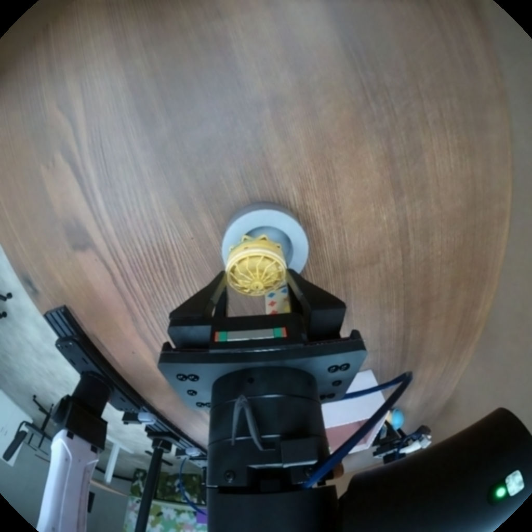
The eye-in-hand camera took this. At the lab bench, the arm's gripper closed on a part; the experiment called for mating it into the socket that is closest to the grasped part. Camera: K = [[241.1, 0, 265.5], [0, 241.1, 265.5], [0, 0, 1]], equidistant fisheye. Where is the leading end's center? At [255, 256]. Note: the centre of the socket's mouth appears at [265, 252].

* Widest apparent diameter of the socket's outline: 56 px
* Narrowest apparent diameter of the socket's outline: 51 px
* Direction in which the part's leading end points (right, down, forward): [-0.07, -0.67, 0.74]
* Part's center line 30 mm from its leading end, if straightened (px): [256, 273]
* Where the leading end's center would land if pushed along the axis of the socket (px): [255, 252]
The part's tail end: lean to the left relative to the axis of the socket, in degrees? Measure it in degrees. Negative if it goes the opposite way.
0
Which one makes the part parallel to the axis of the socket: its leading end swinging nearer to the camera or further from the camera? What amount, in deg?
Further, 15 degrees
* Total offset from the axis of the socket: 9.3 mm
